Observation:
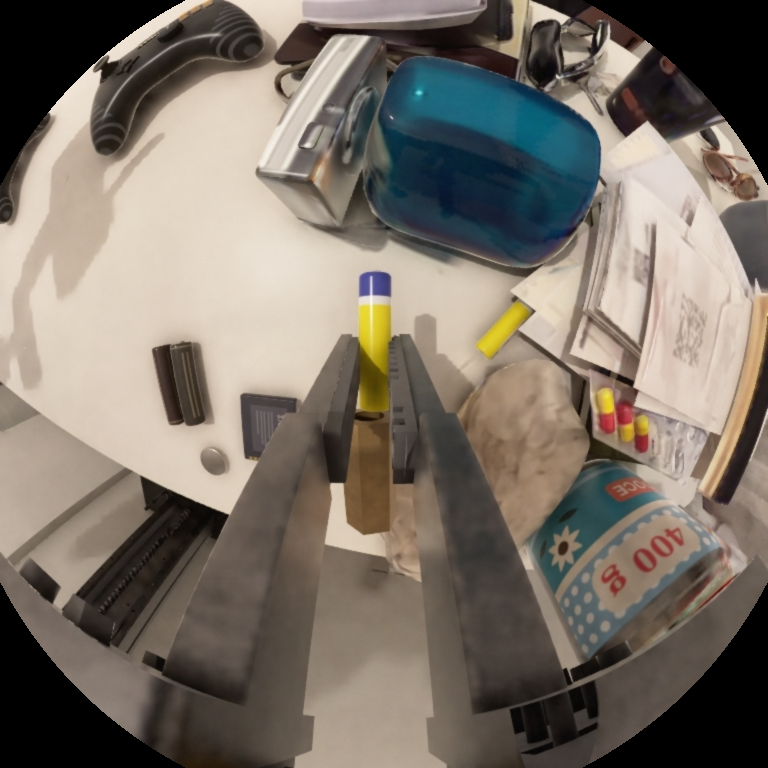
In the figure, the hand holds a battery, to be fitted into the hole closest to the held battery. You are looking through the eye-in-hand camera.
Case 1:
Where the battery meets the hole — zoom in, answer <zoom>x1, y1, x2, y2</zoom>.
<zoom>280, 280, 440, 440</zoom>
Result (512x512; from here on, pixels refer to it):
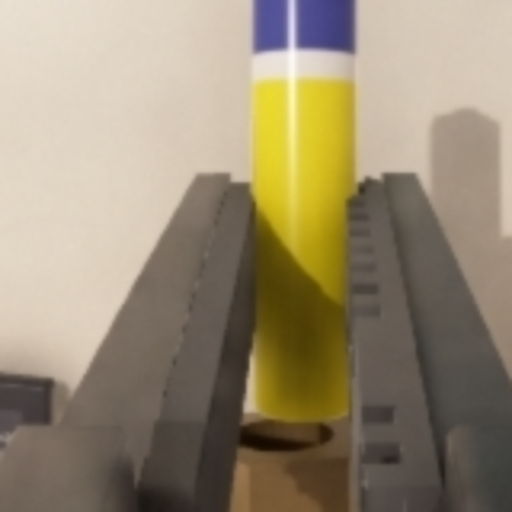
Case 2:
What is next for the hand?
Tilt the battery's back end 4° toward the viewer, pivoting on its leading end. Move the battery 2 mm to the left and 4 mm away from the viewer. Then slide it straight in.
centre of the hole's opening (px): (282, 434)
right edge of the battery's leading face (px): (355, 412)
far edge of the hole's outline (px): (282, 418)
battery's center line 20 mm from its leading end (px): (304, 213)
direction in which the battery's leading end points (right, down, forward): [0.00, 0.99, 0.15]
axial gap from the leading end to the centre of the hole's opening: 3 mm
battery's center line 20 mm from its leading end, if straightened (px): (300, 214)
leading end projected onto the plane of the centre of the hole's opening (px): (305, 445)
